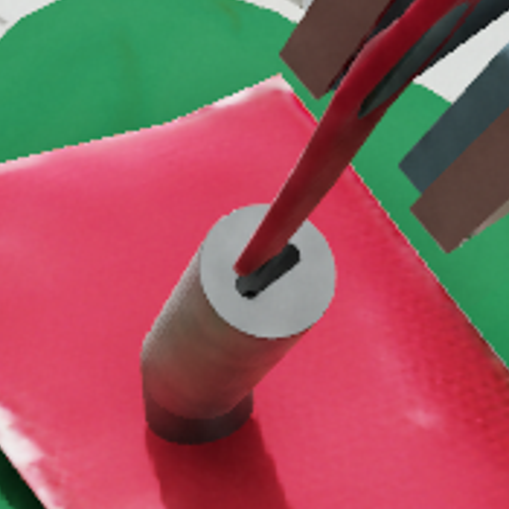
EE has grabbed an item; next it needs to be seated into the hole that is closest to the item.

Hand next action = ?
Move the item 3.6 mm right and 2.3 mm up in the image. Then slide it straight in.
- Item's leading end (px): (255, 260)
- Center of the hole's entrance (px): (268, 270)
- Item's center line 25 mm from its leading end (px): (317, 173)
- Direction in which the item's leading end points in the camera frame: [-0.26, 0.23, 0.94]
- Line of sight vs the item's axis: 20°
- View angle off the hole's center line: 21°
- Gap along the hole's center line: 10.5 mm
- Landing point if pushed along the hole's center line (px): (234, 289)
